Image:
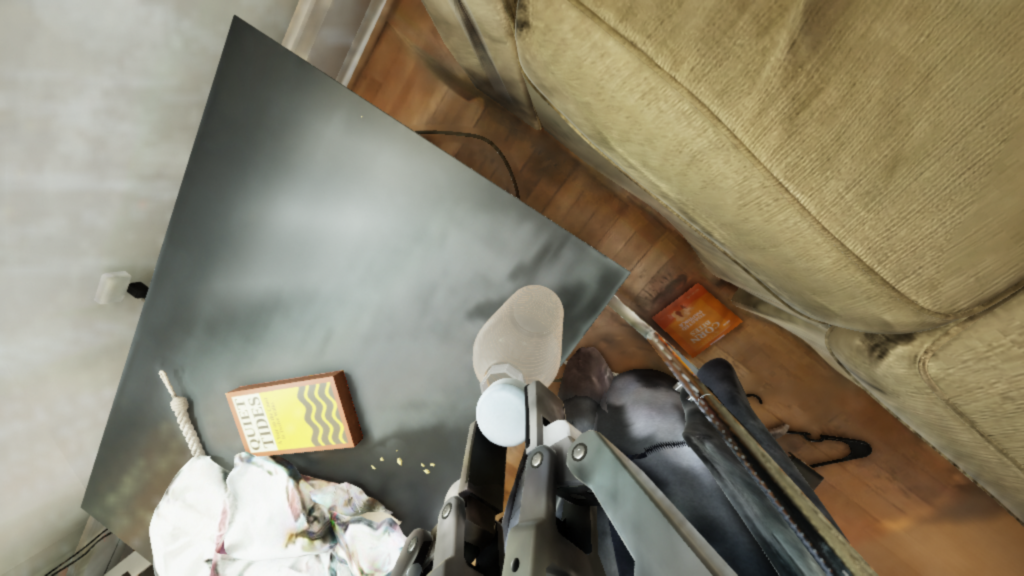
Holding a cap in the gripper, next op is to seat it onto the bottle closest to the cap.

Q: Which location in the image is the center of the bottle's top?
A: (501, 390)
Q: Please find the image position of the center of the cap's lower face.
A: (510, 406)
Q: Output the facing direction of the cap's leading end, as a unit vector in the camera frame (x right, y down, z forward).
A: [0.18, 0.04, 0.98]
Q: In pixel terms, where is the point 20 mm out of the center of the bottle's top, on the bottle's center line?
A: (492, 410)
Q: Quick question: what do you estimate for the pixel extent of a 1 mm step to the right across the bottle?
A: 1.8
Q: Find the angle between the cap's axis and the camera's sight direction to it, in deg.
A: 21.4
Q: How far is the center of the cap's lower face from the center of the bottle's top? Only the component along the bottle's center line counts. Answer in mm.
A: 10.9 mm
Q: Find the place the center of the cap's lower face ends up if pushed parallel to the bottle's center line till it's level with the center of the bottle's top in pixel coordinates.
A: (513, 396)
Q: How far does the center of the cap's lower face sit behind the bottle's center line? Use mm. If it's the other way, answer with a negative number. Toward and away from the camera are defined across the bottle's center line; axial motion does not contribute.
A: 0.2
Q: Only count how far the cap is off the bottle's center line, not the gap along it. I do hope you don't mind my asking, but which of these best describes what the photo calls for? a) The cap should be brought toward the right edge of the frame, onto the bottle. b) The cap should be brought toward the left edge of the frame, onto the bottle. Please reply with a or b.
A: b
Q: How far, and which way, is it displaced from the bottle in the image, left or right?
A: 7.6 mm right
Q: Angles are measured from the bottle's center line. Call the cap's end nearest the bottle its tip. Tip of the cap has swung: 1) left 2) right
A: 2
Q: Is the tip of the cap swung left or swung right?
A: It's swung right.
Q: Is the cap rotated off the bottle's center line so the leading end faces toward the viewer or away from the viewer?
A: Away
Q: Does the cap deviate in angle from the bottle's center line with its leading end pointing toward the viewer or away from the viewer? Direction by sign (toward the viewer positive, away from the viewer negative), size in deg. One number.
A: -11.0
